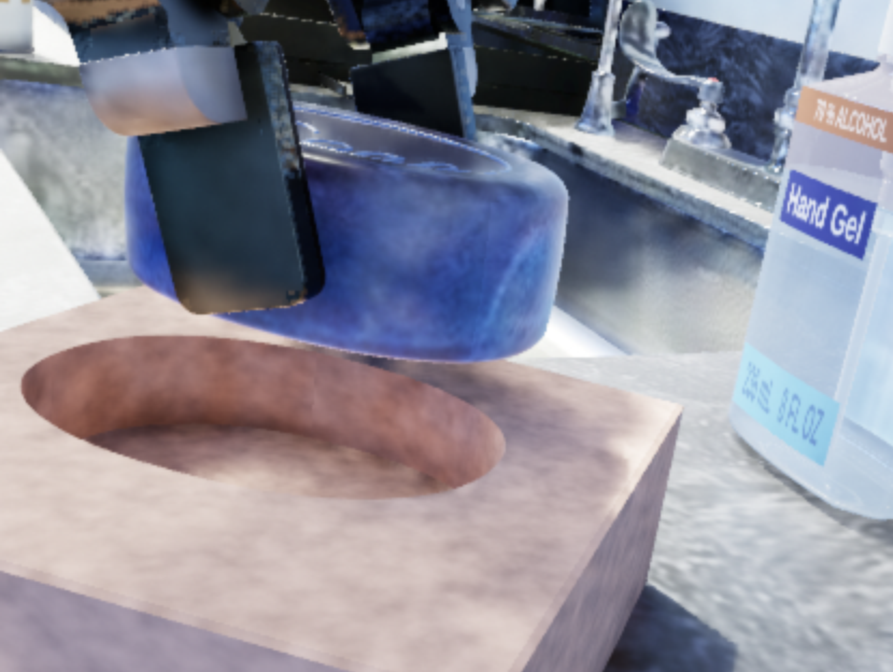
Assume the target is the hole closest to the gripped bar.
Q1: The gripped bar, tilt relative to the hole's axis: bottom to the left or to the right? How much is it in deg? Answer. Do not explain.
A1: 0°
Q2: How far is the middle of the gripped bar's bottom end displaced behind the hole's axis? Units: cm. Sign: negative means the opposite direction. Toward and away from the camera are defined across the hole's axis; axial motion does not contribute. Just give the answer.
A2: 2.0
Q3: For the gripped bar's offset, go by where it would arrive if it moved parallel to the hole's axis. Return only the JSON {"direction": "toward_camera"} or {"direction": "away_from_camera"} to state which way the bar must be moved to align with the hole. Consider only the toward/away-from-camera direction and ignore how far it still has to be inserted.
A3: {"direction": "toward_camera"}
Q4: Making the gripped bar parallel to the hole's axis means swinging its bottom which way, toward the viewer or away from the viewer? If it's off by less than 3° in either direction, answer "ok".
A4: ok
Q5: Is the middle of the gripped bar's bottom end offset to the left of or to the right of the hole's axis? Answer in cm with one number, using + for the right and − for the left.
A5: 1.0
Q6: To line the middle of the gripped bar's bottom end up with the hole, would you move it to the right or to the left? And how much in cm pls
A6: 1.0 cm left
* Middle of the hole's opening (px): (273, 407)
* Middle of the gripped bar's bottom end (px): (342, 300)
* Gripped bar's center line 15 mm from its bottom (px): (350, 217)
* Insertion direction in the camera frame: [-0.20, 0.91, 0.37]
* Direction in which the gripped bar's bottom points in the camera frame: [-0.20, 0.91, 0.37]
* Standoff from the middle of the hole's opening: 1.3 cm
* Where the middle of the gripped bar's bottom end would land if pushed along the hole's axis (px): (336, 370)
